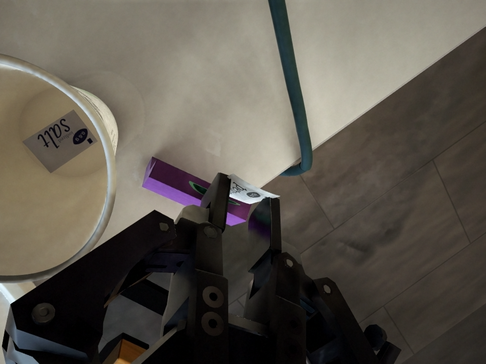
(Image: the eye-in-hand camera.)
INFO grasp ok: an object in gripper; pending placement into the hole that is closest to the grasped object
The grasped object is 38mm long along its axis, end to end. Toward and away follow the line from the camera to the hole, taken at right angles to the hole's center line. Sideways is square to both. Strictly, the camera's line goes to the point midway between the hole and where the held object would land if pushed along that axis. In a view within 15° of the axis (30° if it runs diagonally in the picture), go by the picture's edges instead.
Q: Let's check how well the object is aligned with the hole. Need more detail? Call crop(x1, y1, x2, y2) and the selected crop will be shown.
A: crop(140, 120, 270, 250)
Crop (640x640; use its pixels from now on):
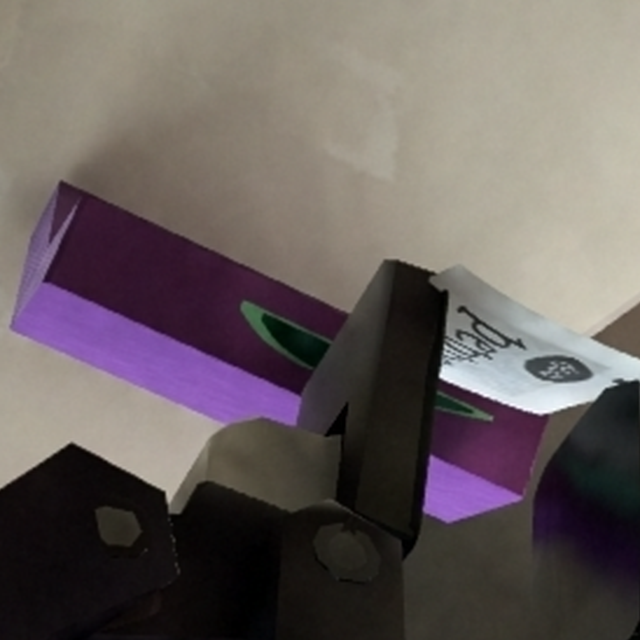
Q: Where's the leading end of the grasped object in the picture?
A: [441, 374]
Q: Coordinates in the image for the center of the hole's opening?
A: [365, 375]
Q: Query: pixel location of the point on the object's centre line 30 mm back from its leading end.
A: [543, 338]
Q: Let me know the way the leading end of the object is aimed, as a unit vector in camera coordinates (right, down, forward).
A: [-0.38, 0.16, 0.91]
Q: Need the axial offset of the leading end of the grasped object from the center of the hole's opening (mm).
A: 3 mm
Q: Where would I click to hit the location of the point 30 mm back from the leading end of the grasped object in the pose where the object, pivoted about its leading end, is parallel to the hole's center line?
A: [550, 316]
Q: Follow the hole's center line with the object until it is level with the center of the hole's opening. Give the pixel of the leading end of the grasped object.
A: [433, 378]
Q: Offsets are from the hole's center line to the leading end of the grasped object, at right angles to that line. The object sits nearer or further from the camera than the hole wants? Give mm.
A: Further, 7 mm.
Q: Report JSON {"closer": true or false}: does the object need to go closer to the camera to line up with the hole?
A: {"closer": true}
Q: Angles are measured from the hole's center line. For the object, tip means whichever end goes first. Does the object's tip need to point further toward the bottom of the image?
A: Yes
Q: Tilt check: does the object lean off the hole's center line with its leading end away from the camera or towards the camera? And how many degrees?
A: away, 4°
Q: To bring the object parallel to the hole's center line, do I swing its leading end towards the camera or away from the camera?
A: towards
